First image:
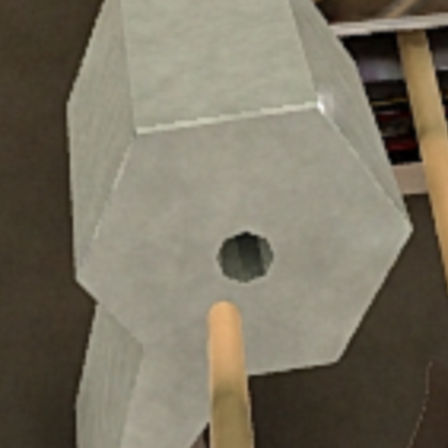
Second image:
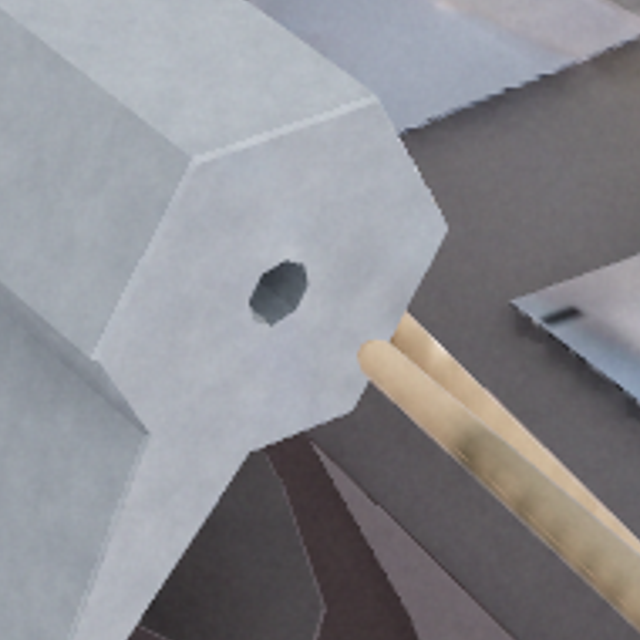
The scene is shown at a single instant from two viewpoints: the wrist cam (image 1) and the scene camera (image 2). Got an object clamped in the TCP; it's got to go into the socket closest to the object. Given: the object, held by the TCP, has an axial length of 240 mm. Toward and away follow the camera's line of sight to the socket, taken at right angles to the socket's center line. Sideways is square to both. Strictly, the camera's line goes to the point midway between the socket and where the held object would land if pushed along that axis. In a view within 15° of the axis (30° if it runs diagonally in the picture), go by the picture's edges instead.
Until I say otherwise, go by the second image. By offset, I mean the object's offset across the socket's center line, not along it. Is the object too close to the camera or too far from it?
Too close
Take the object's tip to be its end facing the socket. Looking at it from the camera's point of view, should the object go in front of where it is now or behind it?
behind
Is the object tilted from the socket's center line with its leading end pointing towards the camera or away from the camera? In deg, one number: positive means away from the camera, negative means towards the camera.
3
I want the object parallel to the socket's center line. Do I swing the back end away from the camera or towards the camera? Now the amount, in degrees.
Away, 3 degrees
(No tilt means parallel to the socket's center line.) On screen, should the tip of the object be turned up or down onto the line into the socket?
down
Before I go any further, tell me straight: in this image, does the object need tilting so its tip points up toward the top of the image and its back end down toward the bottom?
No
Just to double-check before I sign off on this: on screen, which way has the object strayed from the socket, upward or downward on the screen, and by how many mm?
Upward, 1 mm
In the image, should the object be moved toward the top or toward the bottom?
Bottom
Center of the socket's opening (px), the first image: (245, 257)
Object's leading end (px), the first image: (223, 309)
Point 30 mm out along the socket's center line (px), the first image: (279, 432)
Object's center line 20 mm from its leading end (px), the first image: (231, 439)
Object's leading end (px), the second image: (367, 350)
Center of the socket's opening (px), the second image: (278, 292)
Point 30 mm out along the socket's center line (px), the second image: (504, 474)
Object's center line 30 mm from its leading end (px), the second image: (592, 549)
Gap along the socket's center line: 16 mm
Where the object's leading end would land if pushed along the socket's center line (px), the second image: (249, 256)
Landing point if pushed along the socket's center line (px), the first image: (208, 222)
